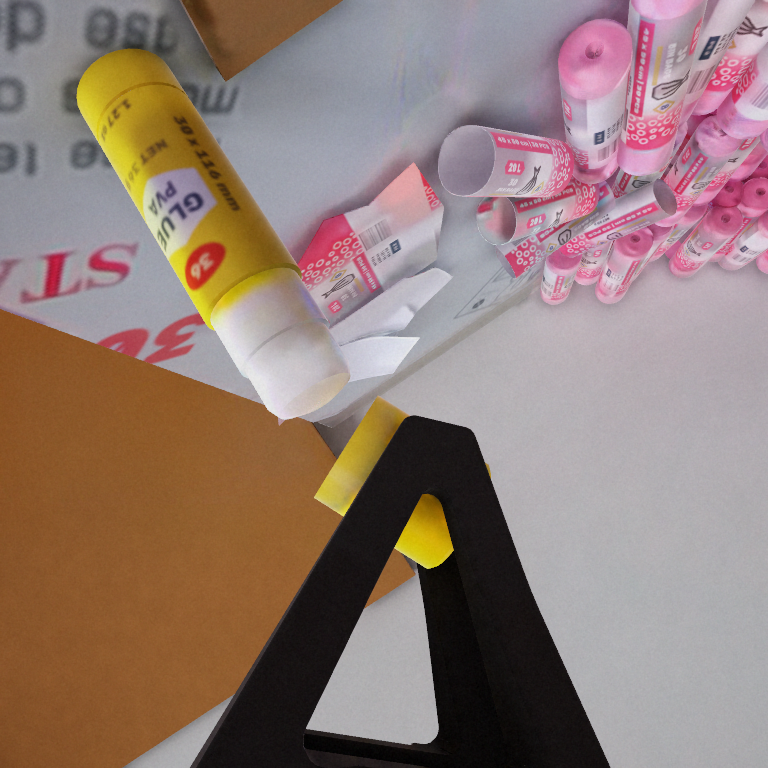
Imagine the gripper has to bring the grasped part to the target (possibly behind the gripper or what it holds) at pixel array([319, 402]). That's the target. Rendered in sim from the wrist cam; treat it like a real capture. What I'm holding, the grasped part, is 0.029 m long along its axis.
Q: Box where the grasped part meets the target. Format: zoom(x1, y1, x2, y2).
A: zoom(260, 350, 530, 620)
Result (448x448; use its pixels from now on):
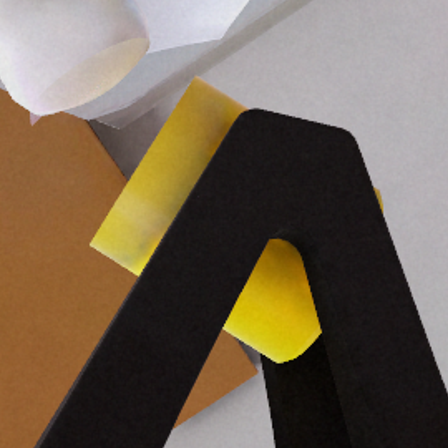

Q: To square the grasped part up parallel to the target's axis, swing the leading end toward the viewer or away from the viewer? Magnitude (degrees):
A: away, 9 deg

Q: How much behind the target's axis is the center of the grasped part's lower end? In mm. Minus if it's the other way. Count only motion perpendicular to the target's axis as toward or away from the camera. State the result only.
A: -0.1

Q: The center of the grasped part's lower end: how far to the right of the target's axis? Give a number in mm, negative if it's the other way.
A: -0.1

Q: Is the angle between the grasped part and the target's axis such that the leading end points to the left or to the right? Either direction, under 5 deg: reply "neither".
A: left

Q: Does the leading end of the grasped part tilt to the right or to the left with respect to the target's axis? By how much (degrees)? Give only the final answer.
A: left, 26 deg

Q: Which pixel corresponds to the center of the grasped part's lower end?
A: (143, 159)

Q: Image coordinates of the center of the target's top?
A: (98, 86)

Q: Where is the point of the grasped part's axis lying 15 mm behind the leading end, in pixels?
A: (241, 220)

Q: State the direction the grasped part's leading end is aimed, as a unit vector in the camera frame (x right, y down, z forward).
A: [-0.85, -0.53, 0.01]

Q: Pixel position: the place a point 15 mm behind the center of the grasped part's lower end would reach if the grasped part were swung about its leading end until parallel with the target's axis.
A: (205, 258)

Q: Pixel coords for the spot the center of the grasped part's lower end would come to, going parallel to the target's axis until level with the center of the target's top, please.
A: (97, 86)
